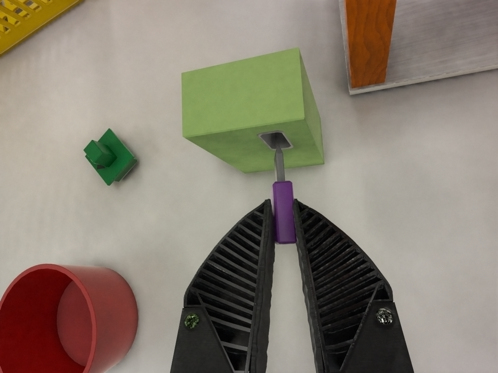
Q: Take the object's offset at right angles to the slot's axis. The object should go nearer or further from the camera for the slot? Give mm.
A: Nearer, 6 mm.

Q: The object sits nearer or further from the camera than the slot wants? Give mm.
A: Further, 6 mm.
